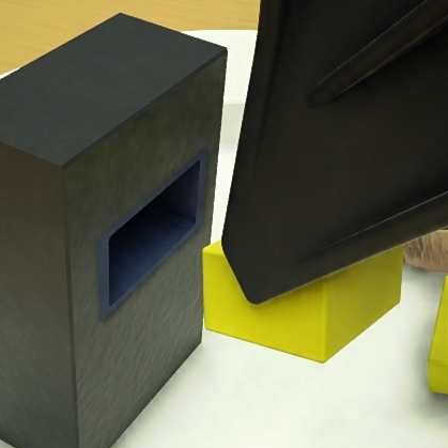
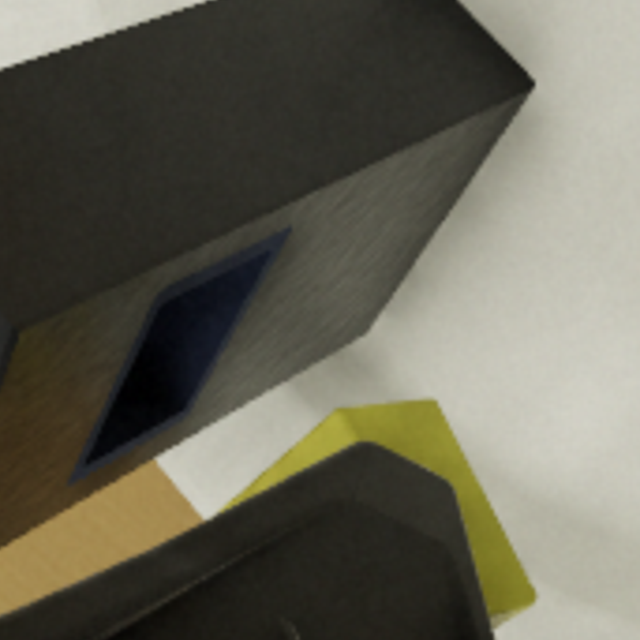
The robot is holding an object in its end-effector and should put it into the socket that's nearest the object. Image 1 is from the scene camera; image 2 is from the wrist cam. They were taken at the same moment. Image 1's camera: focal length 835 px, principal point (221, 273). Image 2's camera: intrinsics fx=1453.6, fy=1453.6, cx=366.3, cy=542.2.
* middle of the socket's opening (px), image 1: (156, 230)
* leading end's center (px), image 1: (249, 263)
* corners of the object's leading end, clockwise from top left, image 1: (200, 247), (291, 203), (290, 277), (202, 330)
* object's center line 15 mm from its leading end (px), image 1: (318, 279)
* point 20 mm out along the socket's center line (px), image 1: (245, 268)
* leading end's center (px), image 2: (301, 473)
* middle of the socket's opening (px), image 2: (173, 363)
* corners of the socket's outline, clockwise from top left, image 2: (161, 304), (274, 247), (184, 410), (81, 468)
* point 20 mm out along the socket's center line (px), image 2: (289, 494)
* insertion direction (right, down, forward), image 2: [-0.66, -0.74, 0.12]
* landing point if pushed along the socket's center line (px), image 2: (188, 344)
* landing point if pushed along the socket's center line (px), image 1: (163, 227)
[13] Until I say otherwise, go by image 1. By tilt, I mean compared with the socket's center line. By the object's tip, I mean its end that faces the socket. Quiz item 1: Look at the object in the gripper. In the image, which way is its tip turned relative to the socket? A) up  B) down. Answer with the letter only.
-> B
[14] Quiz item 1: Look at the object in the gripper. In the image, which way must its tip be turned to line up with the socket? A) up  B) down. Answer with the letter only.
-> A
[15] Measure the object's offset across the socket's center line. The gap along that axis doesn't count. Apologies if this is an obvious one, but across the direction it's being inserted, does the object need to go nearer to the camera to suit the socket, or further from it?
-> nearer
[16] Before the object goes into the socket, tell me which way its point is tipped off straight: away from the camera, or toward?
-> Away
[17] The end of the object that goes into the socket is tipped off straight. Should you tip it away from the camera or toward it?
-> toward
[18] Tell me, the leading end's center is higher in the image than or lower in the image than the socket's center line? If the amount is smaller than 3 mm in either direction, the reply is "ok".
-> ok
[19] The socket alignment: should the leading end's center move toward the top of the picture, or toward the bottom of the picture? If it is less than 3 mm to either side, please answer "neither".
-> neither
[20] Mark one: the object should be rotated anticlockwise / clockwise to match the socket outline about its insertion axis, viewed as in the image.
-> anticlockwise
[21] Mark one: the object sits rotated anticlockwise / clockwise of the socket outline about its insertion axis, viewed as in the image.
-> clockwise
